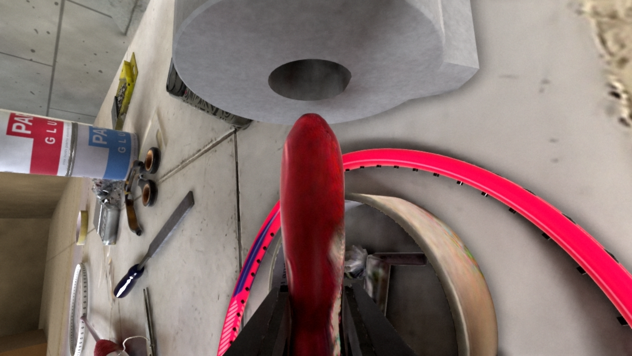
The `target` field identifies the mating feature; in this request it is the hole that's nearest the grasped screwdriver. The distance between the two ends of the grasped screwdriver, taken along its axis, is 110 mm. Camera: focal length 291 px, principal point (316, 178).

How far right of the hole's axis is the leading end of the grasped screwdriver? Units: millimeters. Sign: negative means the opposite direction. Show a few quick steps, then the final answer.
Leading end at (310, 115), hole at (310, 82)
Gap along the axis ≈ 8.2 mm
Pushed straight in, it lands at (309, 91)
Its miss has a component of 0.9 px left
Scale that way ≈ 3.13 px/mm
Offset = 0.9 / 3.13 = 0.3 mm
Final answer: -0.3
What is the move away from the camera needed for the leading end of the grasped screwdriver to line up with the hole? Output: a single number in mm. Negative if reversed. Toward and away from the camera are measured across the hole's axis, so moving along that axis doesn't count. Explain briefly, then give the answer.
Leading end at (310, 115), hole at (310, 82)
Gap along the axis ≈ 8.2 mm
Pushed straight in, it lands at (309, 91)
Its miss has a component of 8.8 px farther from the camera
Scale that way ≈ 1.49 px/mm
Offset = 8.8 / 1.49 = 5.9 mm
Final answer: -5.9
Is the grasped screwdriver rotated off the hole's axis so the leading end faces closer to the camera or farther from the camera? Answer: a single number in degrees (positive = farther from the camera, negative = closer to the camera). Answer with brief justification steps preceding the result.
If it were straight, the grasped screwdriver would be seen about 68° from end-on
It's seen about 71° from end-on
Its back end leans 71 - 68 = 3° farther from the camera, so its leading end points closer to the camera
Final answer: -3
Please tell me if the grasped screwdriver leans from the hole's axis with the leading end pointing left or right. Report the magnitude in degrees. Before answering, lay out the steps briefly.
Leading end at (310, 115)
50 mm back along its center line: (314, 274)
If it were straight, that would be at (315, 275)
The difference has a component of 1.0 px left
At about 3.33 px/mm, that's 1.0 / 3.33 = 0.3 mm
Its back end leans asin(0.3 / 50) = 0° that way
Final answer: 0°
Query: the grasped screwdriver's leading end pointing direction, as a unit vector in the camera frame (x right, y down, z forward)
[-0.03, -0.99, 0.12]
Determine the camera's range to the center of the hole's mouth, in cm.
9.5 cm
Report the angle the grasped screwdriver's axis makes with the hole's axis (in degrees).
3
